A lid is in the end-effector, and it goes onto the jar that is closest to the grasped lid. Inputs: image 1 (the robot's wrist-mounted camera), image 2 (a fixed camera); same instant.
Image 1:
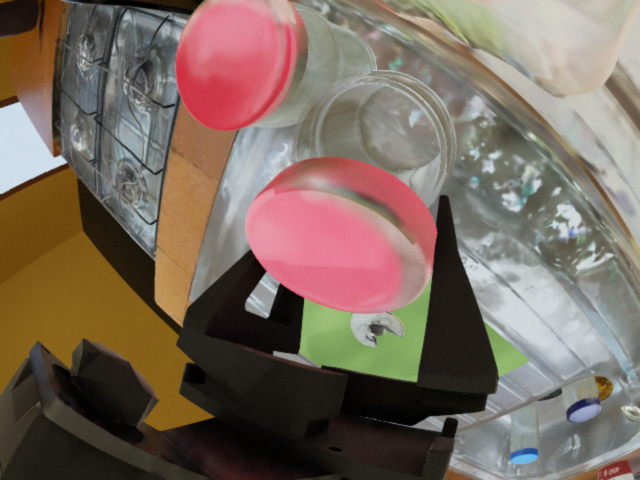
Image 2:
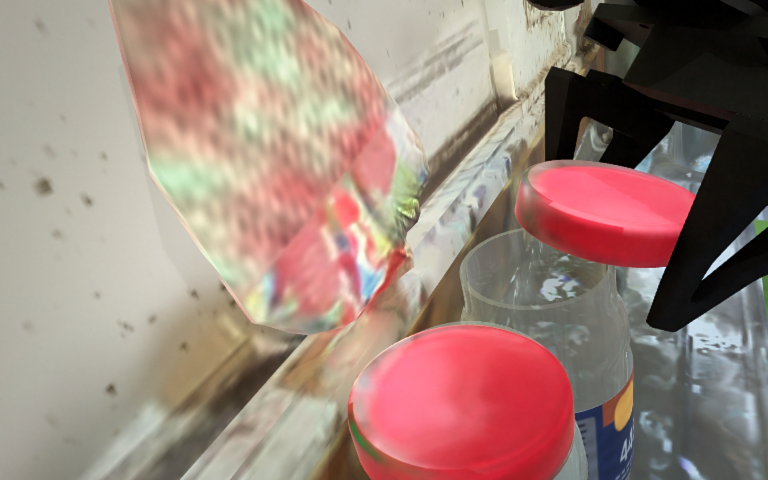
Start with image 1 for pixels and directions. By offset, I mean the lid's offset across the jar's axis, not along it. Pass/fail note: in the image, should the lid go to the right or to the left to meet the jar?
To the right
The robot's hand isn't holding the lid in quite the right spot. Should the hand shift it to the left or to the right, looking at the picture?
It should shift it to the right.
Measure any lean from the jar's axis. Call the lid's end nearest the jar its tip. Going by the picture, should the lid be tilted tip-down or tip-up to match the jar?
tip-down
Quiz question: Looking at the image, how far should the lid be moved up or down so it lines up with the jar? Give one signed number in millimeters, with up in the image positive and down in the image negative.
+27.7 mm
